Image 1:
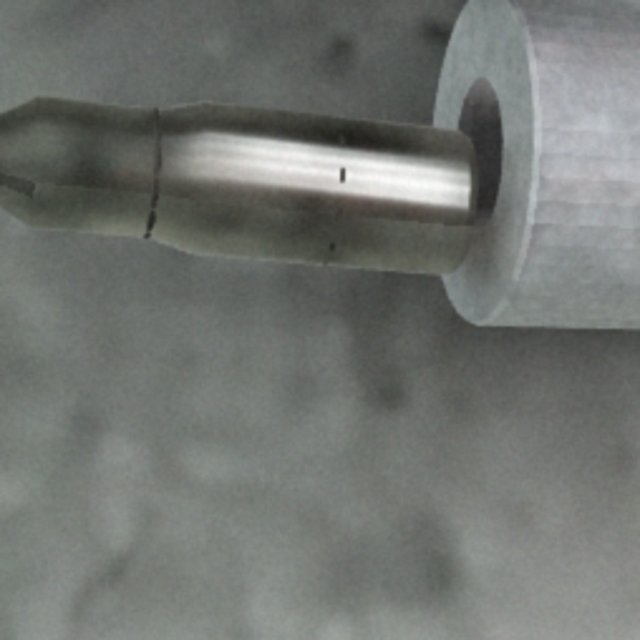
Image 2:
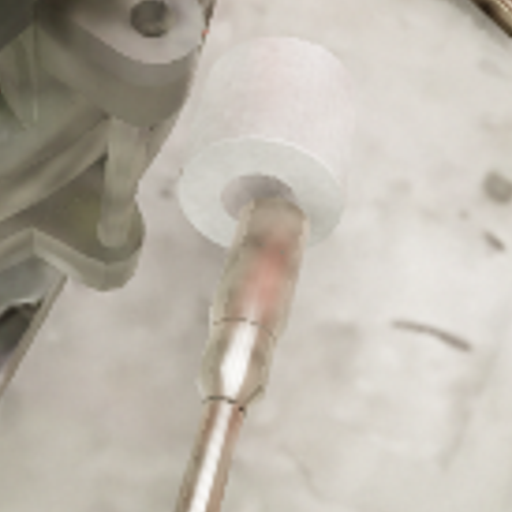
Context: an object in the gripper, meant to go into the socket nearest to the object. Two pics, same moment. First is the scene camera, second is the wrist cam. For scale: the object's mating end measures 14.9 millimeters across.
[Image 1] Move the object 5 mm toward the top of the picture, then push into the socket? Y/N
No. Tilt the object's rear end 3° toward the bottom of the picture and 3° toward the viewer, pivoting on its leading end. Then make that move, and push it straight in.

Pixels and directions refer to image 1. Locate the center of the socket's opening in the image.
[477, 156]

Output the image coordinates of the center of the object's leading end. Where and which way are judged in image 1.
[459, 203]

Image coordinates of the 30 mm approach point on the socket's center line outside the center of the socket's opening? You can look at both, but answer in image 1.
[175, 138]

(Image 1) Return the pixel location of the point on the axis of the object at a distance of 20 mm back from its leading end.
[260, 184]

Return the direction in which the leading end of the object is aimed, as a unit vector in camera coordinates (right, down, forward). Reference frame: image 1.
[0.93, 0.06, 0.35]

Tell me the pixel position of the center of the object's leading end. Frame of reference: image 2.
[275, 220]

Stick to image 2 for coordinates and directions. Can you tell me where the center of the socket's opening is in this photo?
[258, 201]

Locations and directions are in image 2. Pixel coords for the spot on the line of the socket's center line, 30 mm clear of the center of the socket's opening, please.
[235, 318]

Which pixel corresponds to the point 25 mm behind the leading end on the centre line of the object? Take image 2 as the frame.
[249, 316]

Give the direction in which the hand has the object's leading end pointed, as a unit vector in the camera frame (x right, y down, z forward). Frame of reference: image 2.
[0.30, -0.77, 0.56]

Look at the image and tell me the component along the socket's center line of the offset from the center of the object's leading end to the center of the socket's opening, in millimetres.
2

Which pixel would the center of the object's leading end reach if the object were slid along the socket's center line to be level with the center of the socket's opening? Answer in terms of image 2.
[276, 214]

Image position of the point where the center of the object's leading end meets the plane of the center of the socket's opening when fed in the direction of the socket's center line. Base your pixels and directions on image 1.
[475, 204]
